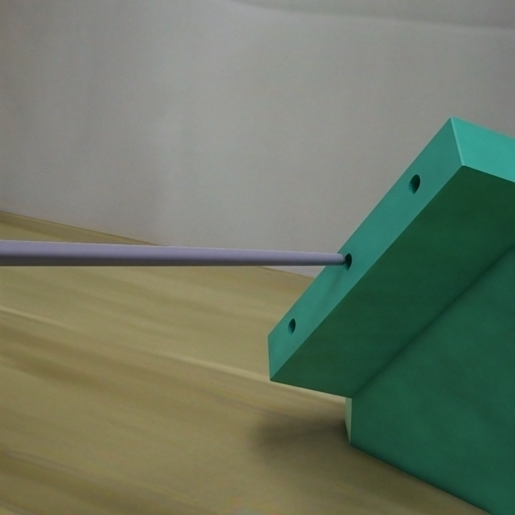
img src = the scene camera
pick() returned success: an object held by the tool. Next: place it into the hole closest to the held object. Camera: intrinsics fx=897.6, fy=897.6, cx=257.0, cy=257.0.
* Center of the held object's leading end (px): (341, 259)
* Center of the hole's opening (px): (347, 262)
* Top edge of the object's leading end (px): (342, 253)
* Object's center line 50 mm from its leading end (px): (225, 257)
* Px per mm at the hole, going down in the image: 2.9
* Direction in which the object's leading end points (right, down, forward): [0.78, 0.01, 0.63]
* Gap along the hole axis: 2 mm
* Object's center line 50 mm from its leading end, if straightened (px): (207, 222)
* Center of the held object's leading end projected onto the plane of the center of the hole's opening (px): (347, 261)

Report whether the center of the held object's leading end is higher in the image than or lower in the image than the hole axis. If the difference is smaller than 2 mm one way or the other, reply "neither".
neither

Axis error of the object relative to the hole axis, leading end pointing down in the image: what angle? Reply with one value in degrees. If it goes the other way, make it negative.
-10

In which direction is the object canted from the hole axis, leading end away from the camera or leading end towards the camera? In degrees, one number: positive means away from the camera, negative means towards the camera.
19

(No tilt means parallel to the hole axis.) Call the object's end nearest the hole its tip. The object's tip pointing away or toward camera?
away

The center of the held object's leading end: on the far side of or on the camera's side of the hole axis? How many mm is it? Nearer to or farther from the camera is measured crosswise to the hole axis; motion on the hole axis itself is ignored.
0 mm
